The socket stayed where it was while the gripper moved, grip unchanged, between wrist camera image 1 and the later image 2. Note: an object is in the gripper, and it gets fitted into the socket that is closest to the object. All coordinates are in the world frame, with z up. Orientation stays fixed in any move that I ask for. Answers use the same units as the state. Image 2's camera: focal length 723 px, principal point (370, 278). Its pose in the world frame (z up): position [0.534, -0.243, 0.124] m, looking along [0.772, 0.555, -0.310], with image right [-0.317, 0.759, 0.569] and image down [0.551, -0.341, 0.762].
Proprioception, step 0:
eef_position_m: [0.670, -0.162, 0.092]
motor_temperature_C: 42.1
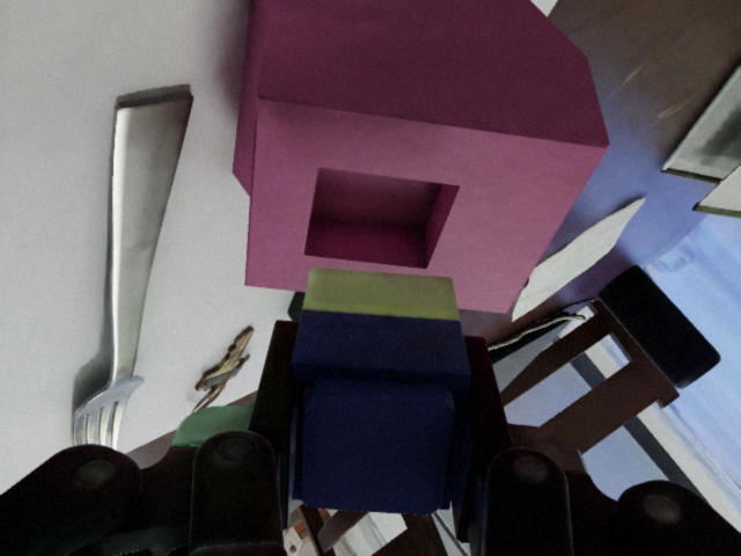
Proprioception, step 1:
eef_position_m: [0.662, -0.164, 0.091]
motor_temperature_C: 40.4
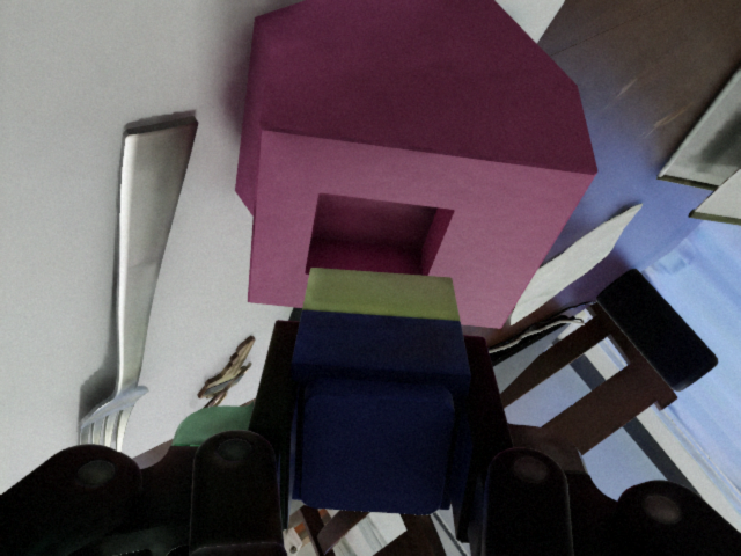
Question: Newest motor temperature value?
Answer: 40.4 C
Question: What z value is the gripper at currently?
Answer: 0.091 m
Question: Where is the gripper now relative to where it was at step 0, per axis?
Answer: [-0.008, -0.002, -0.001]
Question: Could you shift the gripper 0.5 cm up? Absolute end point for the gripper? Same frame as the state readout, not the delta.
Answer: [0.662, -0.164, 0.096]
